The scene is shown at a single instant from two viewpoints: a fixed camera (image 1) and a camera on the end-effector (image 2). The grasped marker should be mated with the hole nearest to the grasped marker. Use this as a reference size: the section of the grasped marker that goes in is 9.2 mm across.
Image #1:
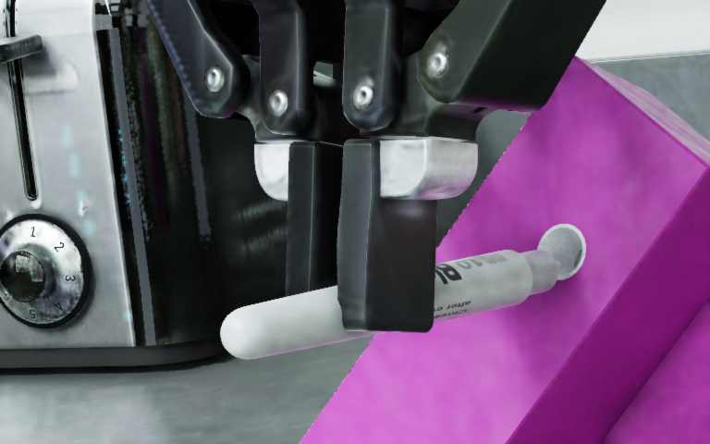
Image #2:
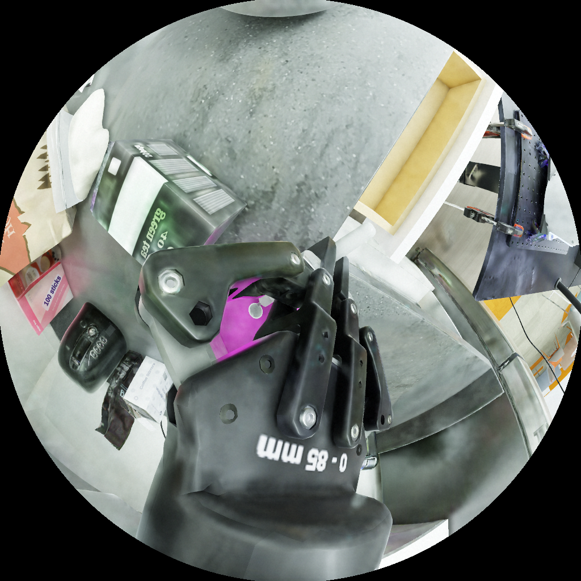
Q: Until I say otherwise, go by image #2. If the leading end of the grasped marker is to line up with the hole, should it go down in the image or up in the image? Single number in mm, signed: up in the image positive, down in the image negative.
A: -3.2

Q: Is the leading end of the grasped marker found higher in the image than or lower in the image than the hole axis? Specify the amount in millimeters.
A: higher, 3.2 mm

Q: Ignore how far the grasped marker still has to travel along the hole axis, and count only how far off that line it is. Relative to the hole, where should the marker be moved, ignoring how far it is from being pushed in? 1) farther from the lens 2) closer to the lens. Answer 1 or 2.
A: 2

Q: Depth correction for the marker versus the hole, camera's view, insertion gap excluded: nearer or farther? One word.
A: nearer

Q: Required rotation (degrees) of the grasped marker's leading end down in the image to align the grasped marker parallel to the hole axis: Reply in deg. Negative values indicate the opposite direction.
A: -6.0

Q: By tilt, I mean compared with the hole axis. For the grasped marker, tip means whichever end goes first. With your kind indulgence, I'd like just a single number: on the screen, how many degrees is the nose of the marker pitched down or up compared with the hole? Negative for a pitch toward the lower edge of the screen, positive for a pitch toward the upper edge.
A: -6.0°

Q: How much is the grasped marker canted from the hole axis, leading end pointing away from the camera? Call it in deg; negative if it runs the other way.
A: -17.3
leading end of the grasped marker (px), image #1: (559,266)
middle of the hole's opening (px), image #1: (561,251)
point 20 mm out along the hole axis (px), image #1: (511,234)
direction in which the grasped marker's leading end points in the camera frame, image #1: [0.66, -0.11, 0.74]
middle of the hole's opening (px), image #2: (255,310)
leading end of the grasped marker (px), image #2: (257,305)
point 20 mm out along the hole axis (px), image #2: (269,304)
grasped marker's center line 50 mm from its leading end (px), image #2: (306,272)
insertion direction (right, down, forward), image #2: [-0.62, 0.31, 0.73]
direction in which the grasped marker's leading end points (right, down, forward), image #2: [-0.73, 0.48, 0.48]
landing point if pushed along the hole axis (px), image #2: (256,305)
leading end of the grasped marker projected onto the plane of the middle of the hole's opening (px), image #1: (564,268)

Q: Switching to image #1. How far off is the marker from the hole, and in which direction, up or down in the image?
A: 3.2 mm down

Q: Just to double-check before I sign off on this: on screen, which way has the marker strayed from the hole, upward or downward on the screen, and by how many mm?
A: Downward, 3.2 mm
